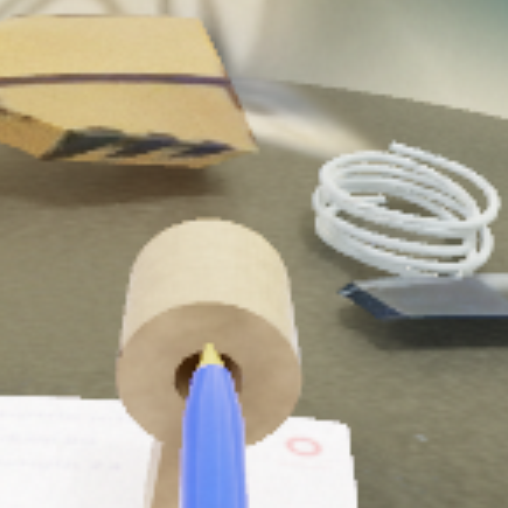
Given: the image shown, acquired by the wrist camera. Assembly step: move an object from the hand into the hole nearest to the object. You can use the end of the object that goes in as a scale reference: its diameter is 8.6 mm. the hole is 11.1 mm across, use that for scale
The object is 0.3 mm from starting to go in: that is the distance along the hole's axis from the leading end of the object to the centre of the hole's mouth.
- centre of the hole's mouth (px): x=208, y=380
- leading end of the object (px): x=209, y=345
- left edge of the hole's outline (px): x=173, y=380
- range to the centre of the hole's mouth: 19.2 cm
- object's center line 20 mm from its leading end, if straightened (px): x=209, y=401
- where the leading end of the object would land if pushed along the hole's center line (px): x=209, y=344
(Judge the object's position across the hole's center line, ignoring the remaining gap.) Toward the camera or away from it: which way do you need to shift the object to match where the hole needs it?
Away
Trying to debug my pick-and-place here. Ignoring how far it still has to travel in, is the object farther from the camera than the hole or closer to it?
Closer
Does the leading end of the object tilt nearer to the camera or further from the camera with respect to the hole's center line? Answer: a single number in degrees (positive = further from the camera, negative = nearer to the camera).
-6
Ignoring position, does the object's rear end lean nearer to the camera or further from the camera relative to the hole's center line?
further
